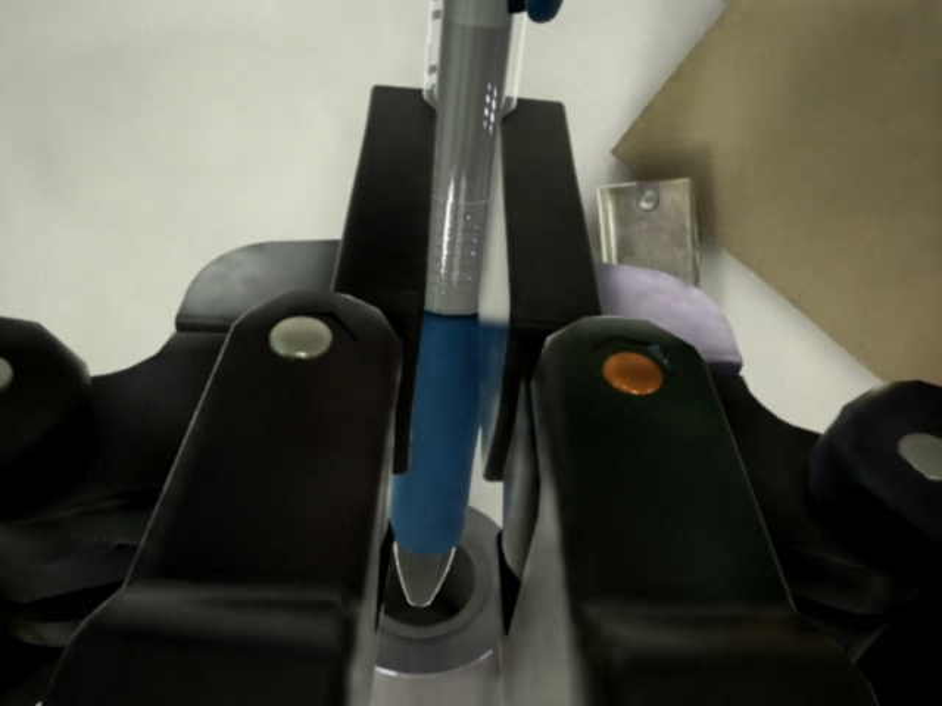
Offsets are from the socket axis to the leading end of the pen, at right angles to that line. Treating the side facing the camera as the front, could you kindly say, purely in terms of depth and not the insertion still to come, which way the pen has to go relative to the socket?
Toward the back
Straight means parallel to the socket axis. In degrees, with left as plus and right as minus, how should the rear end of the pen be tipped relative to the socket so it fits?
+4°
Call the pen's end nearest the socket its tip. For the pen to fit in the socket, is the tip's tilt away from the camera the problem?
No
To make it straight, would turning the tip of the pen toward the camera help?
No
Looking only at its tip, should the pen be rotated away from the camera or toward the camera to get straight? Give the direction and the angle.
Away from the camera, 8°
